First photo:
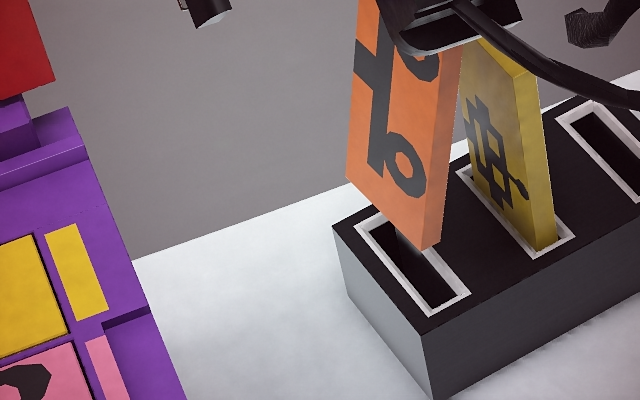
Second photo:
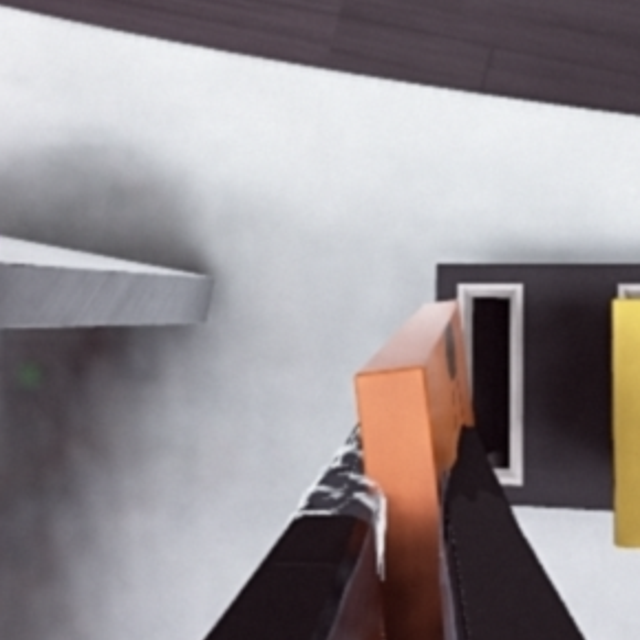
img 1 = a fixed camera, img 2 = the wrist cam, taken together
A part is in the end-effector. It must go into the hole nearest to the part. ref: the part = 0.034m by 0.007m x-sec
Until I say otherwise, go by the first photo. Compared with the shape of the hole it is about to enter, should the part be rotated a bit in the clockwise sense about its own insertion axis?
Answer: Yes

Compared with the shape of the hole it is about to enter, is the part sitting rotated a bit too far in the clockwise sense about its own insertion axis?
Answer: No

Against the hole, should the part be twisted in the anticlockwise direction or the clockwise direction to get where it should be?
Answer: clockwise

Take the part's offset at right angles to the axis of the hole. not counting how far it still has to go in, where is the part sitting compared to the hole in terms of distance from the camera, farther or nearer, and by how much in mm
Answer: nearer, 1.2 mm

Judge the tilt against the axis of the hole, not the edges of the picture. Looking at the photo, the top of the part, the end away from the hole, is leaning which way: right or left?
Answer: right

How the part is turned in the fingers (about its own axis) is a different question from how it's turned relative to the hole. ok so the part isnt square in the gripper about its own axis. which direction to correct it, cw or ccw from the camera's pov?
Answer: cw

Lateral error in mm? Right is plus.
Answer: -2.4 mm

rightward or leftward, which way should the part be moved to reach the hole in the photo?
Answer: rightward
